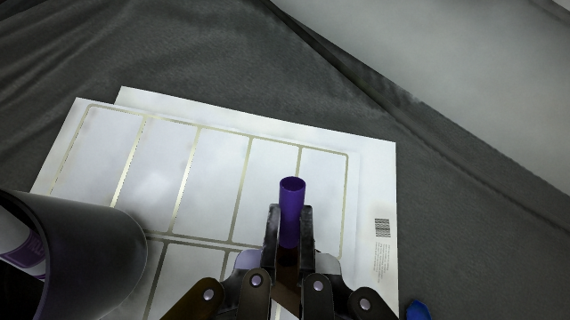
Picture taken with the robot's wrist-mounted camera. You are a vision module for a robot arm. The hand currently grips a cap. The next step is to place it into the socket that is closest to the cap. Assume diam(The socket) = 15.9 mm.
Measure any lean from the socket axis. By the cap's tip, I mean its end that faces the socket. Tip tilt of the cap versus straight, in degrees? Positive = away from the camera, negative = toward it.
-5.6°

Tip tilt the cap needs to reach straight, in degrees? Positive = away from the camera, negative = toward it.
+5.6°

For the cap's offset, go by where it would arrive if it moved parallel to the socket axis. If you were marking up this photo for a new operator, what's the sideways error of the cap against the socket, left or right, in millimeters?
Right, 1 mm

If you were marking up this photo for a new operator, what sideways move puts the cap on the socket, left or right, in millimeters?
Left, 1 mm

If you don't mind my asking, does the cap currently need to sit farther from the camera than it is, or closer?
closer

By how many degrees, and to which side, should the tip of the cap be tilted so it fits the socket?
4.3° to the right
